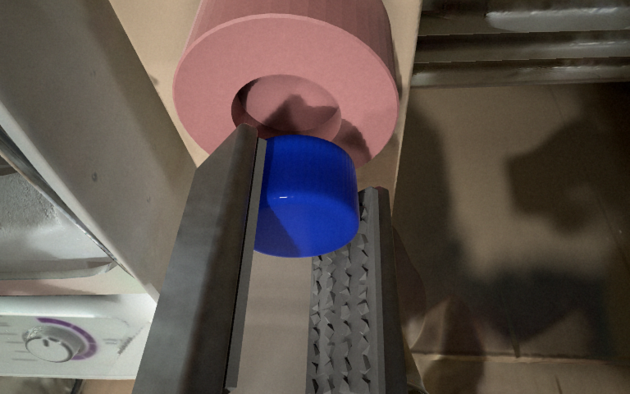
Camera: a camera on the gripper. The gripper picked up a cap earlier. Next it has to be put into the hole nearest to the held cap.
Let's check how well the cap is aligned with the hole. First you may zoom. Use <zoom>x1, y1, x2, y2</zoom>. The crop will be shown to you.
<zoom>190, 0, 490, 300</zoom>
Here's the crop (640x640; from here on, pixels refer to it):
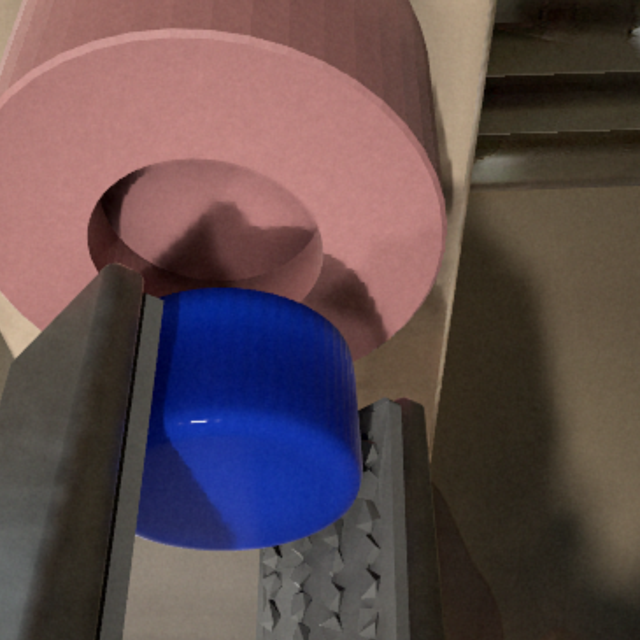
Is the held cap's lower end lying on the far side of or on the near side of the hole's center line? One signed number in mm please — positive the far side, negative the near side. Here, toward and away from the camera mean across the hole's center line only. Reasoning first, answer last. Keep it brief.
Leading end at (224, 375), hole at (205, 254)
Gap along the axis ≈ 21.2 mm
Pushed straight in, it lands at (235, 250)
Its miss has a component of 7.0 px to the near side
Scale that way ≈ 5.27 px/mm
Offset = 7.0 / 5.27 = 1.3 mm
So: -1.3
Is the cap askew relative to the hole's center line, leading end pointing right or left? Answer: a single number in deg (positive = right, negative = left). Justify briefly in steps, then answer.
Leading end at (224, 375)
10 mm back along its center line: (224, 444)
If it were straight, that would be at (218, 444)
The difference has a component of 5.8 px right
At about 8.69 px/mm, that's 5.8 / 8.69 = 0.7 mm
Its back end leans asin(0.7 / 10) = 4° that way, so its leading end points left
So: -4
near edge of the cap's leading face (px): (235, 287)
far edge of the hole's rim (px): (199, 329)
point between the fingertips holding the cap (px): (222, 390)
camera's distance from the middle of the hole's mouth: 11.9 cm
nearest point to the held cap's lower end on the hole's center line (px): (191, 378)
